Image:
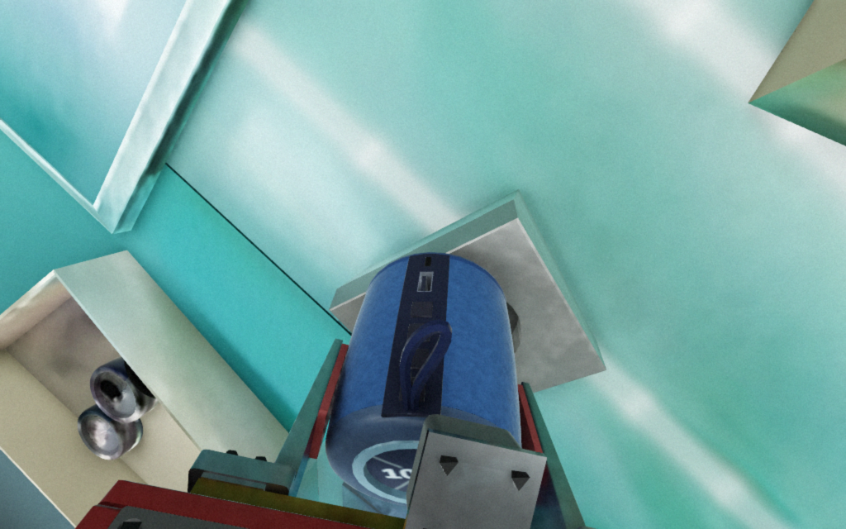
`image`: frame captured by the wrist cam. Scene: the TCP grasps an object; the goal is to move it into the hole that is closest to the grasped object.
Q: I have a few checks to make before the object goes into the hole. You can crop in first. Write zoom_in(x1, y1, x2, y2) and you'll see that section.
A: zoom_in(260, 110, 630, 480)
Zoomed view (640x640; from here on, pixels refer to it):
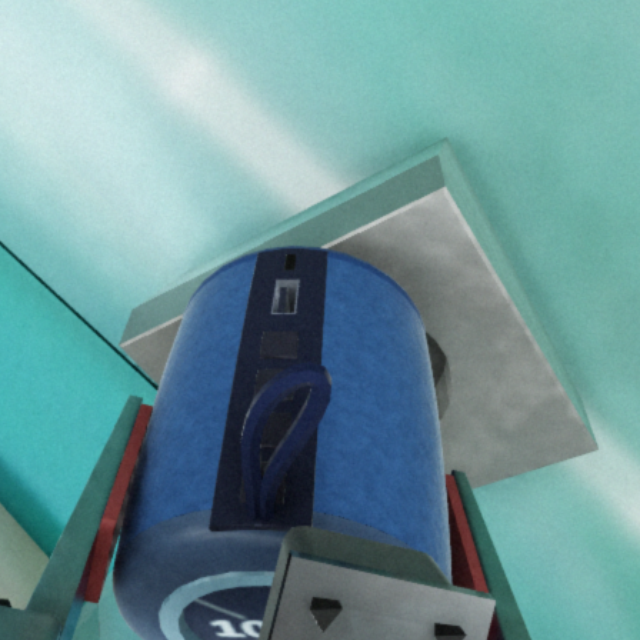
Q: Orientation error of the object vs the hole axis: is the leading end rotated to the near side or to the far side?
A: near side
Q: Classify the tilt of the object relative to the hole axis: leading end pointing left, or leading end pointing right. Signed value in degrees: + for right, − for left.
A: 0
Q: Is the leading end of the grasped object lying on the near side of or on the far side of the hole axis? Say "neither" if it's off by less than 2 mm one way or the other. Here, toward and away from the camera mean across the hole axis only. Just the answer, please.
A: near side
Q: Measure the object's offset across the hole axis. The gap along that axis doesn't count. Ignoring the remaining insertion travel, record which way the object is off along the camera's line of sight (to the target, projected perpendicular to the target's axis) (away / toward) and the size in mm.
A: Toward, 28.4 mm
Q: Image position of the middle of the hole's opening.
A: (337, 388)
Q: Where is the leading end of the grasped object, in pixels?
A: (302, 339)
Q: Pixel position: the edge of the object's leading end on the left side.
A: (184, 332)
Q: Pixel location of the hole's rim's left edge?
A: (225, 382)
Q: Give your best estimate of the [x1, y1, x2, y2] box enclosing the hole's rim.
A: [226, 299, 452, 462]
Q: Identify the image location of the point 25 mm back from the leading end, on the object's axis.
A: (297, 402)
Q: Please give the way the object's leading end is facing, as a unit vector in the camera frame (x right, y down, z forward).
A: [0.08, -0.63, 0.77]
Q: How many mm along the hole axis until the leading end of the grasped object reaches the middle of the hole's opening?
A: 8.0 mm
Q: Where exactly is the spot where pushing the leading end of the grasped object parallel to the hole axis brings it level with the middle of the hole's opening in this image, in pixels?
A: (304, 322)
